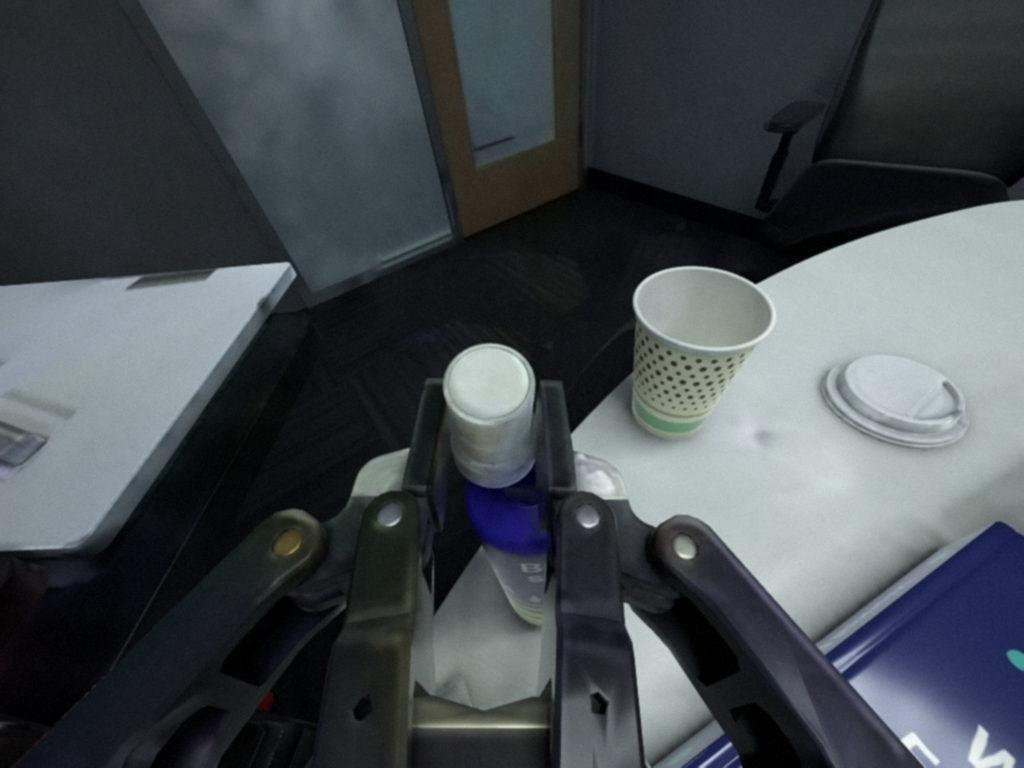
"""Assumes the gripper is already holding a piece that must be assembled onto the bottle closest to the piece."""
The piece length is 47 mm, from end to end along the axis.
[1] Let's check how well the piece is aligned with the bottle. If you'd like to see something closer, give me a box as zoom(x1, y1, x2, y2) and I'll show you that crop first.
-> zoom(370, 260, 630, 520)
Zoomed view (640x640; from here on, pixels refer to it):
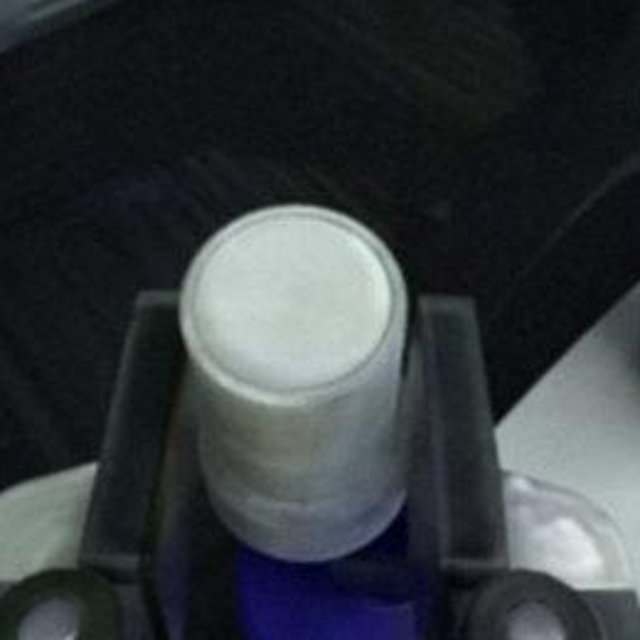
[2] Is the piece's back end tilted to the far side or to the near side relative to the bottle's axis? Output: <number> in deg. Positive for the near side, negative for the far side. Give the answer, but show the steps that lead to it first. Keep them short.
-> Lower end at (307, 457)
30 mm back along its center line: (300, 369)
If it were straight, that would be at (269, 312)
The difference has a component of 55.1 px to the near side
At about 6.68 px/mm, that's 55.1 / 6.68 = 8.2 mm
Its back end leans asin(8.2 / 30) = 16° that way, so its lower end points to the far side
Answer: 16
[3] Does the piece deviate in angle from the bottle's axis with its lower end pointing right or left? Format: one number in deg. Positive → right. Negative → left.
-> -4
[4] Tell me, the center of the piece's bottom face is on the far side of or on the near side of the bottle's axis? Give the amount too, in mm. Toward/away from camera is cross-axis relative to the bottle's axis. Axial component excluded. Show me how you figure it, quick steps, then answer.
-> Lower end at (307, 457), bottle at (374, 491)
Gap along the axis ≈ 9.9 mm
Pushed straight on, it lands at (317, 494)
Its miss has a component of 10.1 px to the far side
Scale that way ≈ 5.96 px/mm
Offset = 10.1 / 5.96 = 1.7 mm
Answer: far side, 1.7 mm
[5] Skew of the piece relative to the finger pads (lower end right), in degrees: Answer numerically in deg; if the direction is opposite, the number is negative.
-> 1
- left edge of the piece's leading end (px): (203, 478)
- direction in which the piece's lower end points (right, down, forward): [-0.01, 0.46, 0.89]
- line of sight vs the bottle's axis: 31°
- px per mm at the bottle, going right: 6.9
